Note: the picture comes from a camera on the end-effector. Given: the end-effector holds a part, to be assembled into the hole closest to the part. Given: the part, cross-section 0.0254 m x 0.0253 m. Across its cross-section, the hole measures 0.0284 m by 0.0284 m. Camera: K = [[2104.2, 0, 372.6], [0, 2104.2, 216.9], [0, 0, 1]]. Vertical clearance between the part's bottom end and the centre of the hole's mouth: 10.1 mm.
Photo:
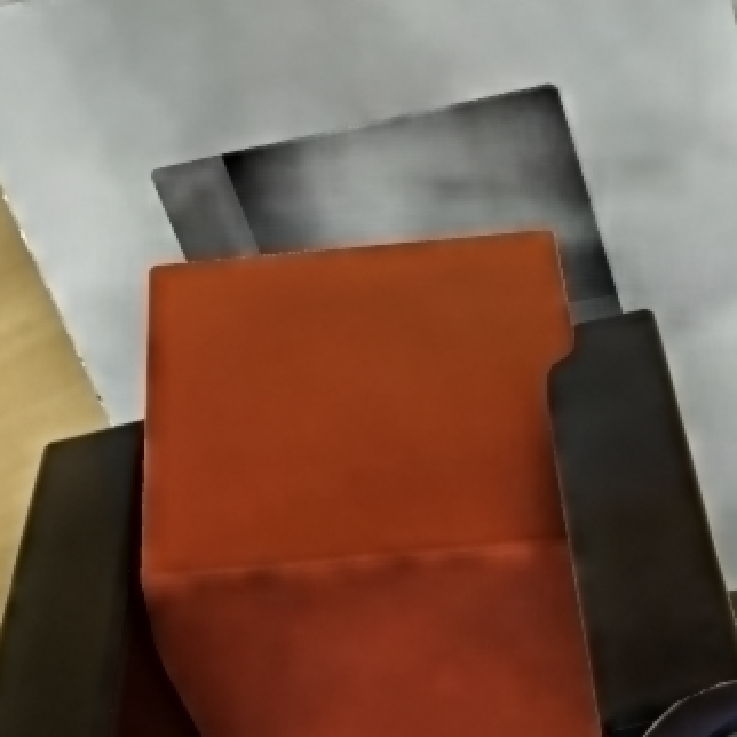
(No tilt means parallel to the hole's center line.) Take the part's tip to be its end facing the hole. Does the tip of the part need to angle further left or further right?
Further right
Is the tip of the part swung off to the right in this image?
No.
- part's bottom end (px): x=365, y=387
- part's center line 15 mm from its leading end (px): x=379, y=563
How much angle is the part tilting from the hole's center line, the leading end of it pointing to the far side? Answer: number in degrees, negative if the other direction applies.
-6
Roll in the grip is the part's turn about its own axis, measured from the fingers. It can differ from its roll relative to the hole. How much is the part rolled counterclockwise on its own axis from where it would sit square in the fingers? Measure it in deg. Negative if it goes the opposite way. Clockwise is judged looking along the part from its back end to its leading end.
-11
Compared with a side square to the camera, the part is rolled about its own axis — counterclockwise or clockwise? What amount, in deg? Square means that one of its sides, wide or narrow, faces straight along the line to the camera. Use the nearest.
1° counterclockwise
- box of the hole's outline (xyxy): [148, 81, 652, 480]
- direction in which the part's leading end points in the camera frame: [-0.06, -0.65, 0.76]
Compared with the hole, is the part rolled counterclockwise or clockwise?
clockwise
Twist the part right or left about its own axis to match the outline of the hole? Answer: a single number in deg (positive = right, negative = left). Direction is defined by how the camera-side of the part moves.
-13
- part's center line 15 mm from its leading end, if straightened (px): x=345, y=544
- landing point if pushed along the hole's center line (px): x=376, y=296
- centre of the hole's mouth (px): x=407, y=295
